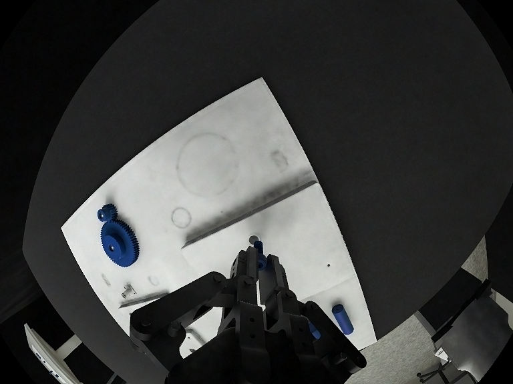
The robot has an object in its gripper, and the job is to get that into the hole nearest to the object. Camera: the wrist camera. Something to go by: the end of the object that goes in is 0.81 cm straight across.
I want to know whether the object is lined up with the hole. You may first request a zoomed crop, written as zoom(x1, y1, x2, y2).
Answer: zoom(210, 200, 310, 300)
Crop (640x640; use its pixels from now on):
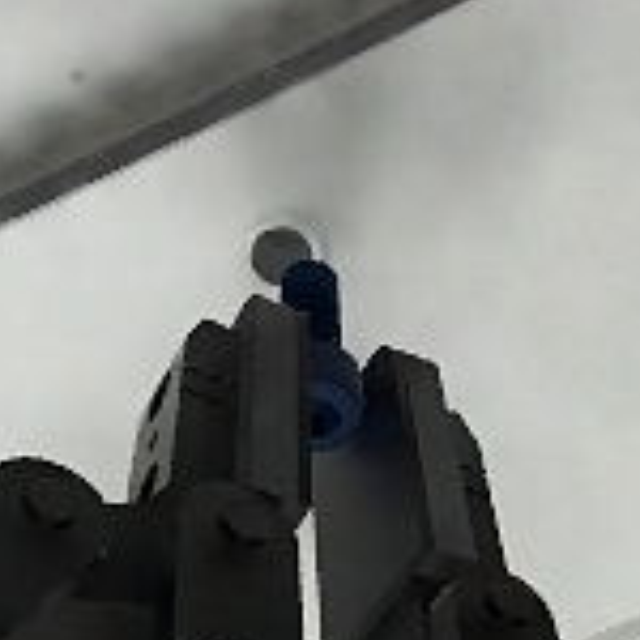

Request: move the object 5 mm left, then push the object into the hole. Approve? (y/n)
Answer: No. Tilt the object's tail end 7.4 degrees left and 13.5 degrees toward the camera, pivoting on its leading end. Then make that move, and slide it straight in.

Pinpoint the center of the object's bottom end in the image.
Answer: (309, 280)

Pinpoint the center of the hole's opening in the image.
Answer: (281, 257)

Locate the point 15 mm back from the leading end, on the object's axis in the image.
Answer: (310, 350)

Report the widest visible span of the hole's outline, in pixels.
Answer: 62

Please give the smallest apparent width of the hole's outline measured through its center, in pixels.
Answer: 57

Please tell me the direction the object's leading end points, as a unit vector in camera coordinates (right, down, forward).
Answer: [0.00, -0.39, 0.92]

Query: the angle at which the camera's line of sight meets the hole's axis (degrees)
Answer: 22.5

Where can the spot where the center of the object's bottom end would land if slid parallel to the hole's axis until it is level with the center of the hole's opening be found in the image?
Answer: (312, 261)

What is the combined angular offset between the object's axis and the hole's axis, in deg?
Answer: 15.3
